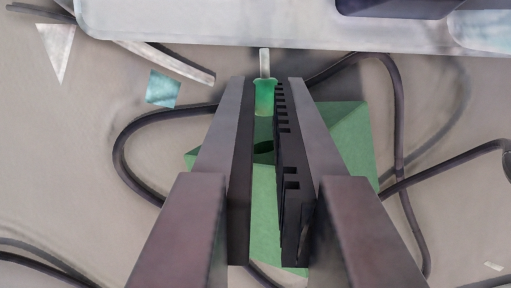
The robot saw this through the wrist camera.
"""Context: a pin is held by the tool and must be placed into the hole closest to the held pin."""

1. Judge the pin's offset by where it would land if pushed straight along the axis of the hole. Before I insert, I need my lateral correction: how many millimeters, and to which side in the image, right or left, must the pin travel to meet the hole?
2.5 mm, left
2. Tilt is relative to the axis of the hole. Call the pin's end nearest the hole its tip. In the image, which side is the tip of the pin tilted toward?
Left
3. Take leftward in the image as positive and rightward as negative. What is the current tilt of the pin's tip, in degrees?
11°
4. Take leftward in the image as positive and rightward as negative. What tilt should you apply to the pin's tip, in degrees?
-11°
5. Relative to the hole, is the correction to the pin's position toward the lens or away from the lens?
Toward the lens
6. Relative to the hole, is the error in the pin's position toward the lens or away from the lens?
Away from the lens
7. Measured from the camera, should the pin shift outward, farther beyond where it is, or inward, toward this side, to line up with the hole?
Inward
